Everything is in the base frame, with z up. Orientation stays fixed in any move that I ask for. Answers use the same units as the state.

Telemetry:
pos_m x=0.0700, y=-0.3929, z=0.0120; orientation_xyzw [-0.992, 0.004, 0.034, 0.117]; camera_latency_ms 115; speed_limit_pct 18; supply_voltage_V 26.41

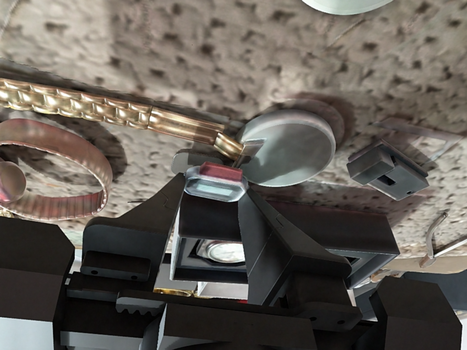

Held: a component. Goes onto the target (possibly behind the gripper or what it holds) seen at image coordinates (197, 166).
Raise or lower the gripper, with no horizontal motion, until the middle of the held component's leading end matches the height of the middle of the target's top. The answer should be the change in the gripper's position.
x=0.0000, y=0.0000, z=-0.0102

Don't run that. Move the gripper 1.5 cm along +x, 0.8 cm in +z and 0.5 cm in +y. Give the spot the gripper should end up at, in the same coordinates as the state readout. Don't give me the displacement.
x=0.0850, y=-0.3879, z=0.0200
